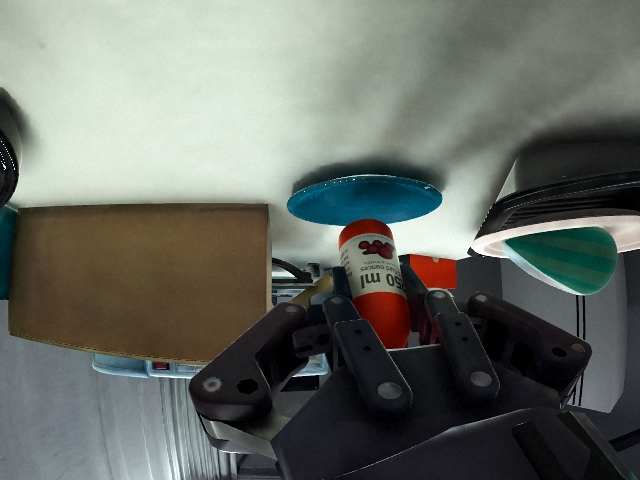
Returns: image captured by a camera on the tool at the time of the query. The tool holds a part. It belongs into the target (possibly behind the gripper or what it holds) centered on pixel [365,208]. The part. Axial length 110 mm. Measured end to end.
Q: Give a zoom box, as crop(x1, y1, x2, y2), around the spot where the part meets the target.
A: crop(210, 110, 490, 390)
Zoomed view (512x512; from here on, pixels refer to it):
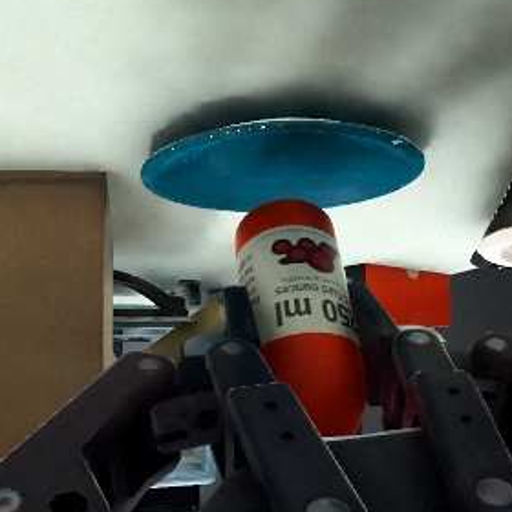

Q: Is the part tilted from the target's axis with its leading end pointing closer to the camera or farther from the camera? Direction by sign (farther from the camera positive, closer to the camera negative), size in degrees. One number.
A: 32

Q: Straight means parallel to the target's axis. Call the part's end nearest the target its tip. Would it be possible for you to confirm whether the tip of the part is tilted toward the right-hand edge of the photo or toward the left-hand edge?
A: It is tilted toward the left-hand edge.

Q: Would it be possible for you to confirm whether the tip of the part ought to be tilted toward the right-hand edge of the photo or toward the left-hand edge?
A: It ought to be tilted toward the right-hand edge.
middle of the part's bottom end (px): (283, 229)
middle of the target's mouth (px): (283, 180)
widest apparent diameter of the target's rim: 255 px
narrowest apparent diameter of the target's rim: 76 px
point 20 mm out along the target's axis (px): (286, 237)
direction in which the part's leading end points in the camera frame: [-0.01, -0.73, 0.69]
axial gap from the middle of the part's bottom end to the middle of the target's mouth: 0.0175 m
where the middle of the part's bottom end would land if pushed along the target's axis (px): (281, 180)
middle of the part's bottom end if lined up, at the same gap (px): (286, 230)
